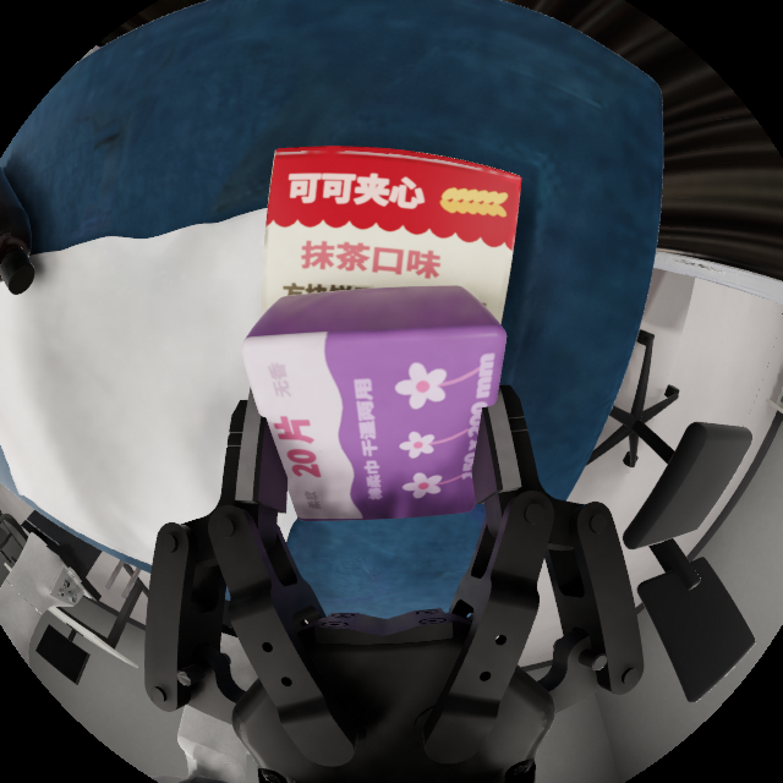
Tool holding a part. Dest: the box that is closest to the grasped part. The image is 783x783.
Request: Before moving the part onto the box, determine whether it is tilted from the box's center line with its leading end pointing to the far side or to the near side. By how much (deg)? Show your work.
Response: If it were straight, the part would be seen about 23° from end-on
It's seen about 31° from end-on
Its rear end leans 31 - 23 = 8° to the far side, so its leading end points to the near side
Answer: 8° to the near side
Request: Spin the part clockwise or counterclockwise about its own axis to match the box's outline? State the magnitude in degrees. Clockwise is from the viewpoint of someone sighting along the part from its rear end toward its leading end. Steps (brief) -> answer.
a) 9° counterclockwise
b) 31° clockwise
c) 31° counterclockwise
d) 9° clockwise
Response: Across its leading end, its midline runs from (291,384) to (459,375)
Matched to the box, that would run from (290,373) to (457,386)
So it's rolled about 9° counterclockwise
Answer: d
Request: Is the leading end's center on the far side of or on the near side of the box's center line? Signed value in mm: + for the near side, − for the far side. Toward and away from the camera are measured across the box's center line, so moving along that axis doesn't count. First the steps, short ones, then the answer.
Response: Leading end at (374,379), box at (379,338)
Gap along the axis ≈ 6.1 mm
Pushed straight on, it lands at (375,373)
Its miss has a component of 36.1 px to the far side
Scale that way ≈ 2.31 px/mm
Offset = 36.1 / 2.31 = 15.6 mm
Answer: -15.6
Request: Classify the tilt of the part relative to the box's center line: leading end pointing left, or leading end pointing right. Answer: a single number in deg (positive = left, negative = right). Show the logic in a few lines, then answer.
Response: Leading end at (374,379)
30 mm back along its center line: (373,427)
If it were straight, that would be at (371,417)
The difference has a component of 2.8 px right
At about 3.15 px/mm, that's 2.8 / 3.15 = 0.9 mm
Its rear end leans asin(0.9 / 30) = 2° that way, so its leading end points left
Answer: 2
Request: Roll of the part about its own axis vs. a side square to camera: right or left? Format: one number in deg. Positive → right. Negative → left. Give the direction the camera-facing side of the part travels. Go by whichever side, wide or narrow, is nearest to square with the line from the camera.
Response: -5
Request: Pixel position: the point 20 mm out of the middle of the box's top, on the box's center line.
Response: (378,353)
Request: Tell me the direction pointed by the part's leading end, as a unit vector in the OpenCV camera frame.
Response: [-0.03, -0.54, 0.84]
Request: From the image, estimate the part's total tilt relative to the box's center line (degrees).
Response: 8
